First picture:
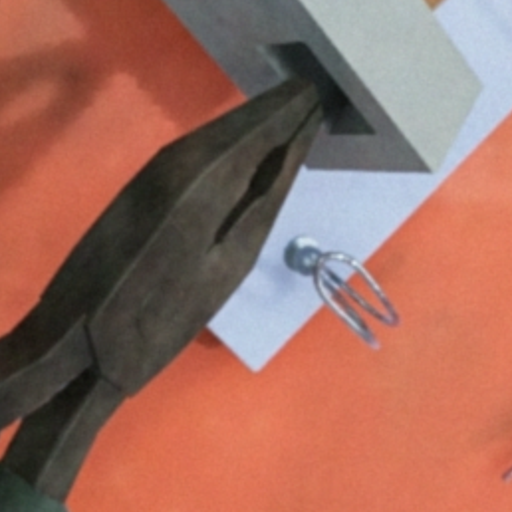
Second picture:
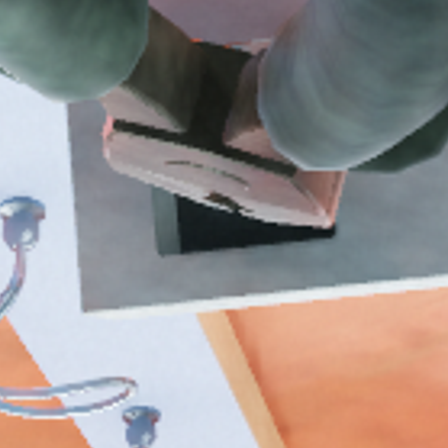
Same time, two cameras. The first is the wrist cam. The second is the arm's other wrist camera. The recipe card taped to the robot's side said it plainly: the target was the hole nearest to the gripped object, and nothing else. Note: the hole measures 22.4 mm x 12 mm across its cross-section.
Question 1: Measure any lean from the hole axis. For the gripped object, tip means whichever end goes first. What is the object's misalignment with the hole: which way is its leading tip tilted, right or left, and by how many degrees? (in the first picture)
Right, 8 degrees
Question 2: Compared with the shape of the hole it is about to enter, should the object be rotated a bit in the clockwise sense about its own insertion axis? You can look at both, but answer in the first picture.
No
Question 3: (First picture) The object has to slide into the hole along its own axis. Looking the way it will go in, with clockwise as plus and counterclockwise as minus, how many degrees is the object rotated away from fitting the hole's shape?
+21°
